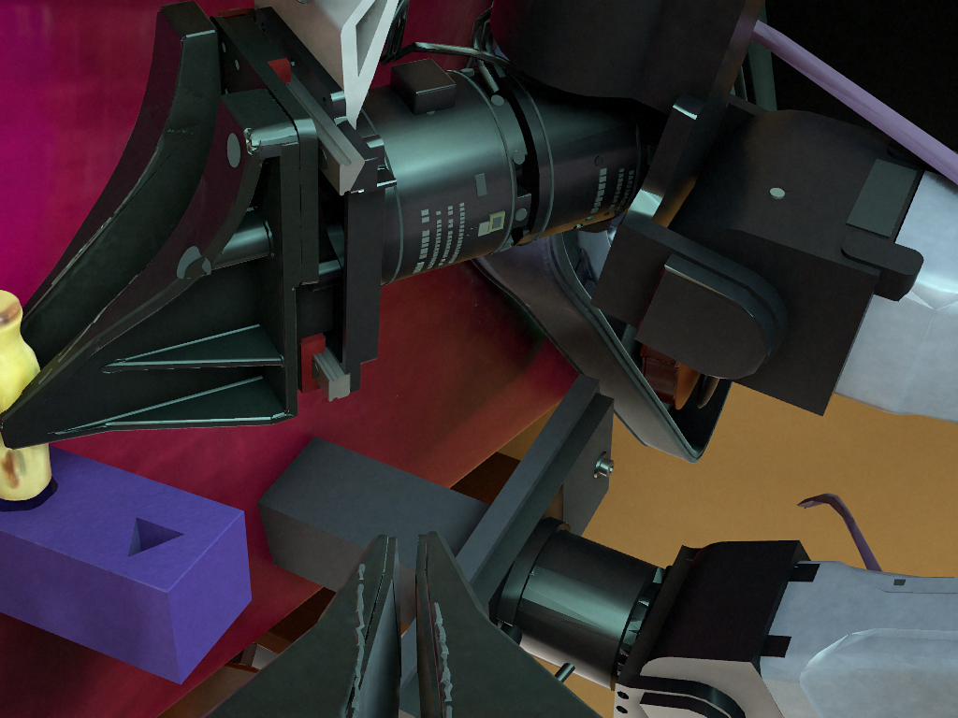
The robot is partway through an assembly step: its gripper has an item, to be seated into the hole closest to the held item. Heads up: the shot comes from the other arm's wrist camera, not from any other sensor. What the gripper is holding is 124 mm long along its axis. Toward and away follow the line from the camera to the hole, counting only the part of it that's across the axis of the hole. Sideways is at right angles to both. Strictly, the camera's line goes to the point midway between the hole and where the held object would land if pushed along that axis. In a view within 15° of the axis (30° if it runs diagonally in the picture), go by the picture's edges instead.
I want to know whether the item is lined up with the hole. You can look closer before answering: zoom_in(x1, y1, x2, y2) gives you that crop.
zoom_in(0, 340, 250, 590)
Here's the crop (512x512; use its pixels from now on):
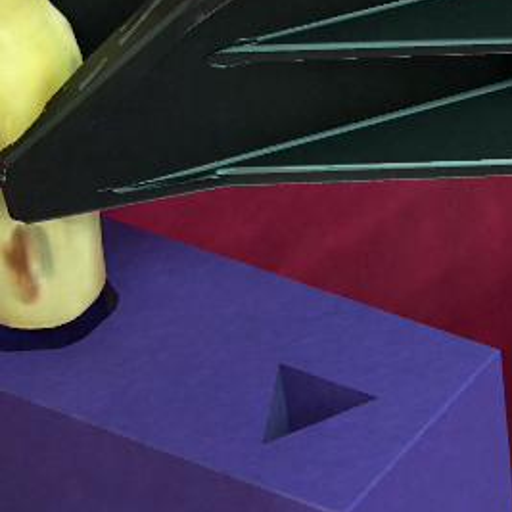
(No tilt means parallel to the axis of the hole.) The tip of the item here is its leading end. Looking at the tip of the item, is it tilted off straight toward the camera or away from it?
Away
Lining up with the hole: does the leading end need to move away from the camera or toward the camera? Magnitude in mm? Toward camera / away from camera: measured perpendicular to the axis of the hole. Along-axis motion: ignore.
Away, 4.7 mm
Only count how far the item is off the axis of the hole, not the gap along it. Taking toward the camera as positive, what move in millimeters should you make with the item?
-4.7 mm
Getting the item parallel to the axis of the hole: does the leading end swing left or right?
Right
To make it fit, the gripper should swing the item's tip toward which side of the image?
Right
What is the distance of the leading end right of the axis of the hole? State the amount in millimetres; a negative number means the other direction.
0.3
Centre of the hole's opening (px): (44, 307)
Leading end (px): (42, 290)
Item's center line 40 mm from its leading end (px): (5, 84)
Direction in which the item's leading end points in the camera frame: [-0.14, 0.77, 0.63]
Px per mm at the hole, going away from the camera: 4.1
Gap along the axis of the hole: 6.7 mm
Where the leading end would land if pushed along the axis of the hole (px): (50, 326)
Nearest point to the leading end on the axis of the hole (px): (36, 272)
